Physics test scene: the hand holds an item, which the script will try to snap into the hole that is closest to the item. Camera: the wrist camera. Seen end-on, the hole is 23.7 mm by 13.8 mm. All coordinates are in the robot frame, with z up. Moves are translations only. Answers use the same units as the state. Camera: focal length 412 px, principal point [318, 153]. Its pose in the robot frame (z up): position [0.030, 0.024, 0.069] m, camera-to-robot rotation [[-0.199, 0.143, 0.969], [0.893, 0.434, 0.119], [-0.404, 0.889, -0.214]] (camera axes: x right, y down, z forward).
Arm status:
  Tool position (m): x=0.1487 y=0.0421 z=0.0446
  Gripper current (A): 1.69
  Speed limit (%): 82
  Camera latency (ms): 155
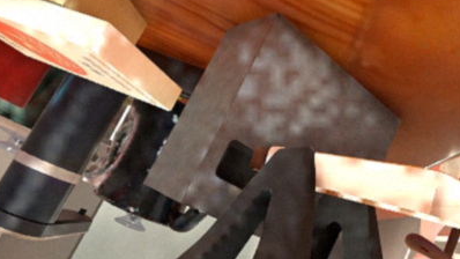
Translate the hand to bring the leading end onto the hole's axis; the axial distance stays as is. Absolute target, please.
x=0.1466 y=0.0385 z=0.0500
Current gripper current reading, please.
1.69 A
